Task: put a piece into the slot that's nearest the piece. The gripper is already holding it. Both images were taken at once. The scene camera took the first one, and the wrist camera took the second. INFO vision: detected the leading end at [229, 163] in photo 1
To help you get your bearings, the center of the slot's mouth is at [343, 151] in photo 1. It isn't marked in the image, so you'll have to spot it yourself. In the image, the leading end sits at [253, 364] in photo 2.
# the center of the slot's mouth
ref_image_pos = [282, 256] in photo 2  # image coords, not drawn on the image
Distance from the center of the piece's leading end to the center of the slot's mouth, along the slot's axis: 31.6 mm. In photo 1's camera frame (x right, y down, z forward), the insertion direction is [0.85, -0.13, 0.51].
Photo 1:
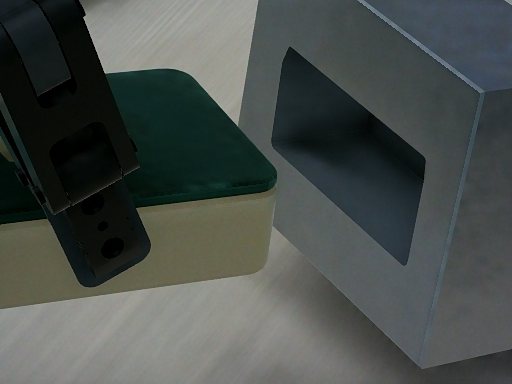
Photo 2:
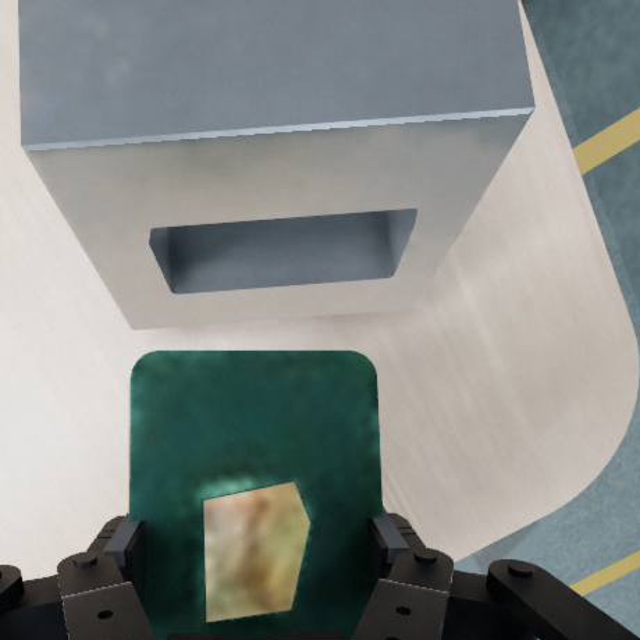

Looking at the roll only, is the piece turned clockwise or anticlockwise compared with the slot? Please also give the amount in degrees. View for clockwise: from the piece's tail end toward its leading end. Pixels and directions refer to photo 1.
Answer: 0.9° clockwise
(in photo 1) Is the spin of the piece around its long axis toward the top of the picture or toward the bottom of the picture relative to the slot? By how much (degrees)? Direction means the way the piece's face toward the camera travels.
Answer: 0.9° down
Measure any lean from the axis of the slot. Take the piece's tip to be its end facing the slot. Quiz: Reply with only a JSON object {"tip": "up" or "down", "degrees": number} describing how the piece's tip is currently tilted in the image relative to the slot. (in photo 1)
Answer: {"tip": "down", "degrees": 1.7}
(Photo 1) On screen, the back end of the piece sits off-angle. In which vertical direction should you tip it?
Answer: Down
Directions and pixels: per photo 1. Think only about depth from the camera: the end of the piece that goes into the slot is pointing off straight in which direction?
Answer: Toward the camera
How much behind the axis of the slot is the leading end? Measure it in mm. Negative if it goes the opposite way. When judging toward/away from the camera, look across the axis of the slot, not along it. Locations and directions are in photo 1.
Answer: 13
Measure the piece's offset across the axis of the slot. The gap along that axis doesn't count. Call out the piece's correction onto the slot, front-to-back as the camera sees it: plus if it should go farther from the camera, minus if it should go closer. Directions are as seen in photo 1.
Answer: -13 mm
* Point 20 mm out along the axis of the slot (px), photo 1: [286, 160]
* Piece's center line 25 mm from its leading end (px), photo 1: [152, 172]
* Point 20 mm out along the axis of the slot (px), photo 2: [288, 317]
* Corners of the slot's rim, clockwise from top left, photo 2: [143, 228], [423, 207], [392, 278], [168, 295]
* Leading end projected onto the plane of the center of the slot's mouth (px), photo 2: [245, 269]
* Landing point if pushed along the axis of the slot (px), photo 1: [319, 150]
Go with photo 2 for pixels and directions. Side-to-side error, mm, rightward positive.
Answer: -12 mm
